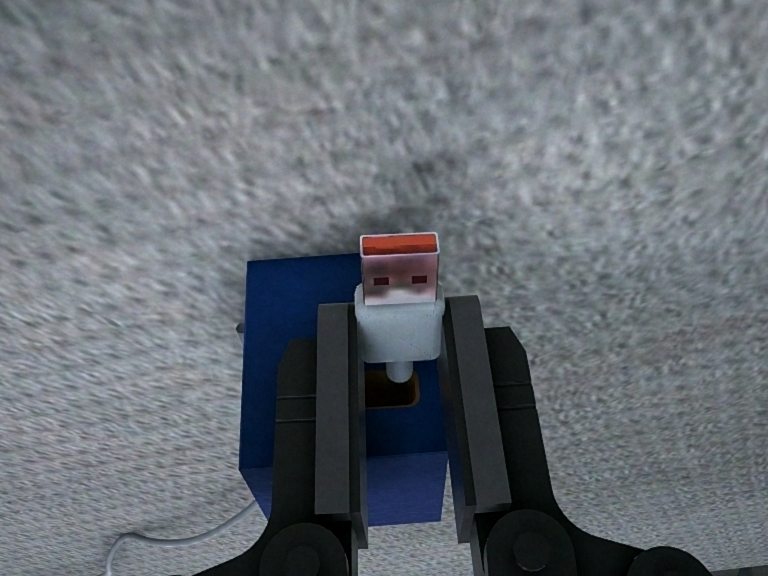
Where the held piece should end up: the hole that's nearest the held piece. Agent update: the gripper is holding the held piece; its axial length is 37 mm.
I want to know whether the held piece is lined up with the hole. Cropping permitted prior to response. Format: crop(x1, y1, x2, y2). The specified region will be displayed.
crop(260, 160, 560, 460)
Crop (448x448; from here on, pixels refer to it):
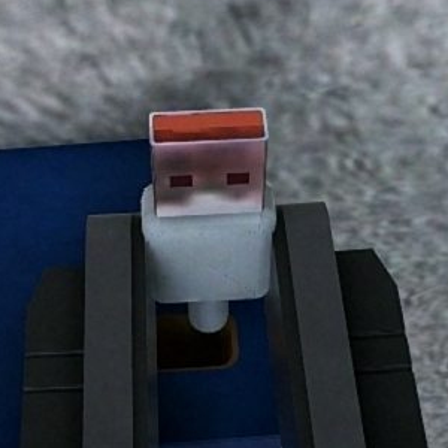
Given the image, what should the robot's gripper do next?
Tilt the held piece's back end 5° toward the camera, pivoting on its leading end. Shift the held piece 4.8 mm left. Then push it straight in.
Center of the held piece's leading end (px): (208, 317)
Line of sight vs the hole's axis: 26°
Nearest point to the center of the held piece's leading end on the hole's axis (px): (170, 317)
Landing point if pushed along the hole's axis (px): (209, 341)
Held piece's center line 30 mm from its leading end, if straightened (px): (204, 188)
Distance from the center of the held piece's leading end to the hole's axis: 4.8 mm
